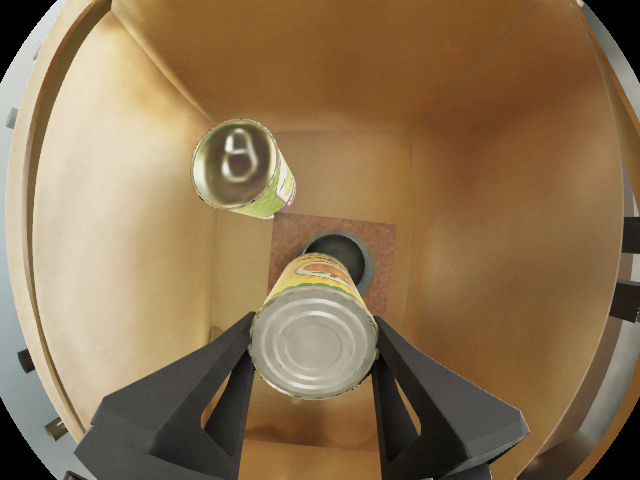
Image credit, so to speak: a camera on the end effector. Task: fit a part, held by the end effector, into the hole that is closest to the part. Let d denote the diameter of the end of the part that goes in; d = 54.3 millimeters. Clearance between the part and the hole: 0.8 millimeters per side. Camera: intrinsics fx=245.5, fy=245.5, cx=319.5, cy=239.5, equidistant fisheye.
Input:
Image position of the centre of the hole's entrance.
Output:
(335, 270)
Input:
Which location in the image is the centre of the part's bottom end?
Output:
(315, 288)
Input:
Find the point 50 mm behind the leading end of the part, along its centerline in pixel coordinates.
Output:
(314, 314)
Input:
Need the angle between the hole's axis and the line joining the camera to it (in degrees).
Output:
9°
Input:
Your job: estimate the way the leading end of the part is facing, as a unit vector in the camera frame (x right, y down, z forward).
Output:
[-0.01, -0.10, 1.00]
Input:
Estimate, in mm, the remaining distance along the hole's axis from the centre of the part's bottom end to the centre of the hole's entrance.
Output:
Hard to tell from nearly end-on: about 0 to 16 mm. A side view would help.
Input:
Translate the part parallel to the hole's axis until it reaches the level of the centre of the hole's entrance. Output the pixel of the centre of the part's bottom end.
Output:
(315, 286)
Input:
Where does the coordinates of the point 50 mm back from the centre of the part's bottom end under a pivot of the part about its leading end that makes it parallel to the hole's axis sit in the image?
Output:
(312, 308)
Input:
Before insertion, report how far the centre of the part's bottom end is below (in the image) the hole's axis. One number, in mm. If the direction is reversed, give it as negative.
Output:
+12.3
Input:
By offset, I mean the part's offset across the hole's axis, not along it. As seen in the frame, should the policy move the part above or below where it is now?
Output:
Above
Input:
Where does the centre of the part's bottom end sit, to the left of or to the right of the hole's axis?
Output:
Left
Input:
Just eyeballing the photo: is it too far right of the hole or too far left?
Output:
It's too far left.
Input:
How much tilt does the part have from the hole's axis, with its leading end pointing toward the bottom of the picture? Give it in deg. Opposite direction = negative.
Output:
-4
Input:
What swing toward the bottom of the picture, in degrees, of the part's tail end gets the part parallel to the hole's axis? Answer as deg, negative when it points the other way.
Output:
-4
